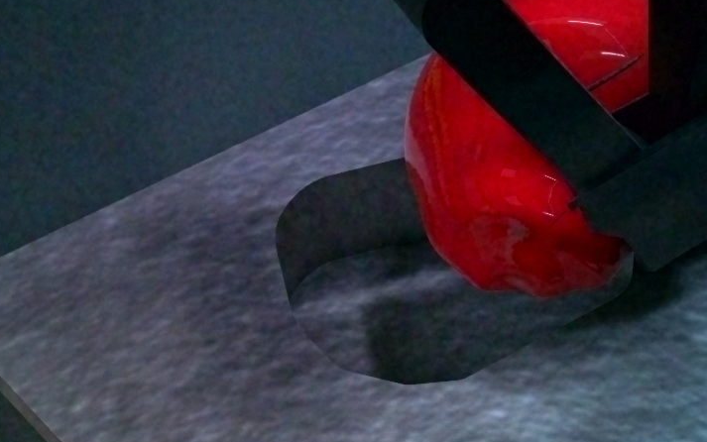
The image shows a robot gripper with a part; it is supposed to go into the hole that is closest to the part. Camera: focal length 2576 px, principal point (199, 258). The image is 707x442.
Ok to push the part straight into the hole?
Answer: No. Swing the part's rear end 7° right, pivoting on its bottom. Move the part 1.98 cm left and 0.60 cm towards the camera. Then slide it straight in.
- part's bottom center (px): (583, 173)
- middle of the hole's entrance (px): (450, 256)
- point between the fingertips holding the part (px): (587, 162)
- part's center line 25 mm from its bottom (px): (557, 36)
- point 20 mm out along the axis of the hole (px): (444, 149)
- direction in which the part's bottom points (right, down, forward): [0.23, 0.76, 0.61]
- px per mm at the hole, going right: 6.8
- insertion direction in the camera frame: [0.10, 0.77, 0.63]
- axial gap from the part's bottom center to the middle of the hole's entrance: 0.98 cm
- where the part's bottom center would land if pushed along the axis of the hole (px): (583, 225)
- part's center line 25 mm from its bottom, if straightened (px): (581, 33)
